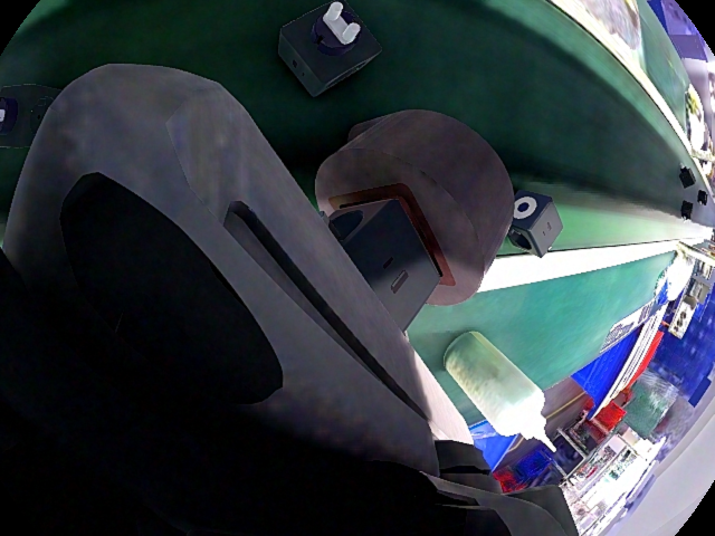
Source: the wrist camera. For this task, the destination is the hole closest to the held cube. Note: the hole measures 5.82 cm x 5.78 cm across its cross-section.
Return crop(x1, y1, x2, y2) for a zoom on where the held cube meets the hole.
crop(330, 150, 500, 320)
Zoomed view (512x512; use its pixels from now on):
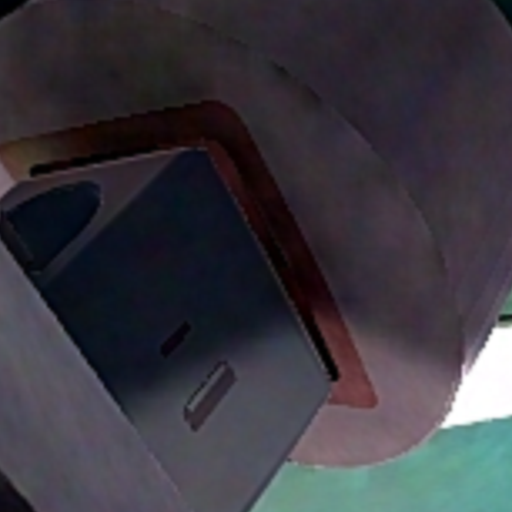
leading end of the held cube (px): (176, 272)
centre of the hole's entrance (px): (178, 269)
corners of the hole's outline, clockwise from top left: (23, 166), (220, 136), (346, 384), (150, 359)
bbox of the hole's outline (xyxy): [23, 136, 346, 384]
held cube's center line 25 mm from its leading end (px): (101, 357)
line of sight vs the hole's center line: 58 degrees
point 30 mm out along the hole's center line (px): (89, 371)
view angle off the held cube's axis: 57 degrees
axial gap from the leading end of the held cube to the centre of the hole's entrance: 2.4 mm
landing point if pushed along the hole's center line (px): (183, 265)
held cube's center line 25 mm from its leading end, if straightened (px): (101, 359)
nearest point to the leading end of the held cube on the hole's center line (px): (172, 276)

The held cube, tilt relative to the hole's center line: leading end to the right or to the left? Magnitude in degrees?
right, 1 degree

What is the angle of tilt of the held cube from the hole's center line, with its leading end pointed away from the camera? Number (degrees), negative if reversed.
1

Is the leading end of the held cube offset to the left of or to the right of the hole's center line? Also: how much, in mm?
right, 0.2 mm

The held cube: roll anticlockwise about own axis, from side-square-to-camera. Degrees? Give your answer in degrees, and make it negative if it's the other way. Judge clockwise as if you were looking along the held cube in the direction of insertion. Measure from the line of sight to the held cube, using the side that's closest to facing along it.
-30
